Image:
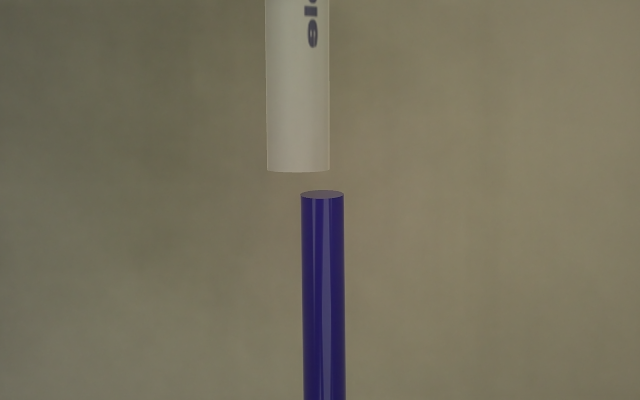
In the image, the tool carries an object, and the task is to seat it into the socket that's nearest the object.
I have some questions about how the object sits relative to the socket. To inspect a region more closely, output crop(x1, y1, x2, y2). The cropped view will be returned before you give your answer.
crop(140, 30, 480, 370)
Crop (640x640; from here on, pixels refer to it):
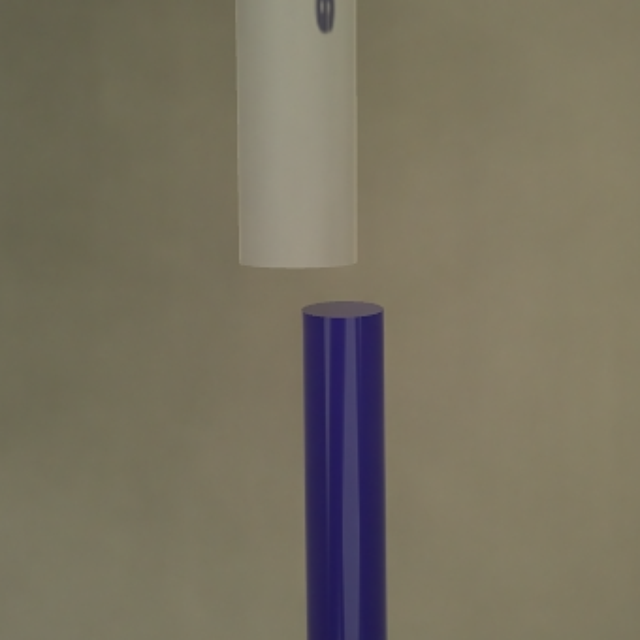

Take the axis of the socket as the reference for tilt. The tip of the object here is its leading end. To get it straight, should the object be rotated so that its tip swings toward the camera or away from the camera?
Away from the camera

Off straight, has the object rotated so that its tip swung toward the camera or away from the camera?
Toward the camera
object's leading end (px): [342, 309]
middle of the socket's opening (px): [298, 262]
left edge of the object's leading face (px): [301, 309]
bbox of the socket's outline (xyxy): [249, 258, 346, 267]
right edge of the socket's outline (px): [346, 262]
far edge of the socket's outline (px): [298, 258]
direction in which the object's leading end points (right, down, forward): [-0.01, -0.98, -0.21]
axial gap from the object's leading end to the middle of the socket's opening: 4 mm
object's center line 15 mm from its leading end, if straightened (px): [343, 508]
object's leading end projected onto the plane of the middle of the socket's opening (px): [342, 258]
